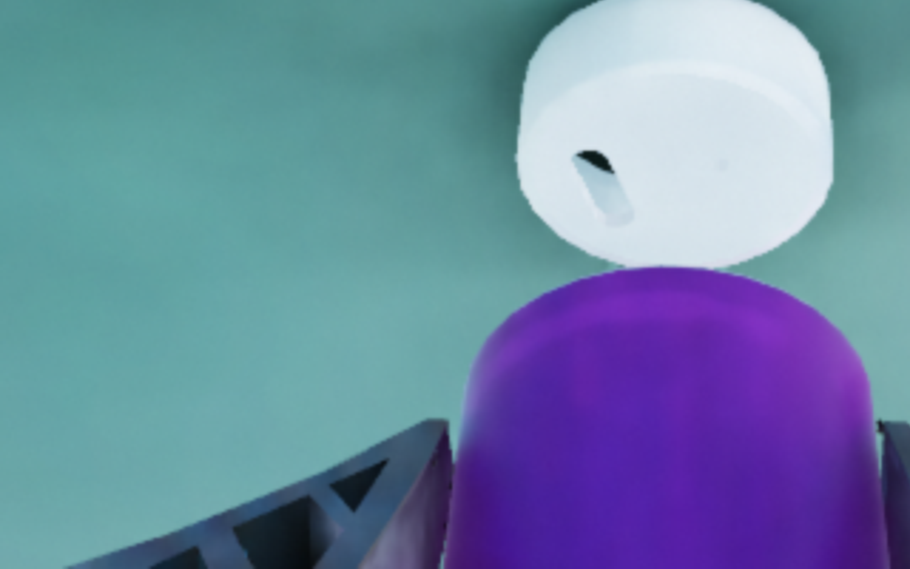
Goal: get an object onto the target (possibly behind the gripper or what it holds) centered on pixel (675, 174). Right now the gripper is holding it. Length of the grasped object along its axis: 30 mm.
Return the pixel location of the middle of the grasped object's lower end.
[667, 406]

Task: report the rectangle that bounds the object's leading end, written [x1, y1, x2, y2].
[464, 263, 870, 531]

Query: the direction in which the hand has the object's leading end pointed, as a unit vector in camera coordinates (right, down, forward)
[0.01, -0.61, 0.79]

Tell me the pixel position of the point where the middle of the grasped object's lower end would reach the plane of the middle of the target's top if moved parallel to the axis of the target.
[669, 212]

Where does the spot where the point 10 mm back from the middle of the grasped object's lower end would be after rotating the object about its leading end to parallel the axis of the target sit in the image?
[666, 539]

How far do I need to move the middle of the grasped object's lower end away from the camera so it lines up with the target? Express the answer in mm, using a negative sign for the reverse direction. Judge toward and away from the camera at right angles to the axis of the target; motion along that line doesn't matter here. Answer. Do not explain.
-4.1

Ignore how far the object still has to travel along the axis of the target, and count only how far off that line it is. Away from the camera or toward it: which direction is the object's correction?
Toward the camera.

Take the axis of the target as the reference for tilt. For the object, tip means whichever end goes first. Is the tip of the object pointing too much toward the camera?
No

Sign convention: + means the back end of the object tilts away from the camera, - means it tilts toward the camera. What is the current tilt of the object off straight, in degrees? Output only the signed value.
-5

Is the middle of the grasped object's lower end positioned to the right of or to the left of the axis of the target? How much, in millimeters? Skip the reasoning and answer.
0.4 mm left
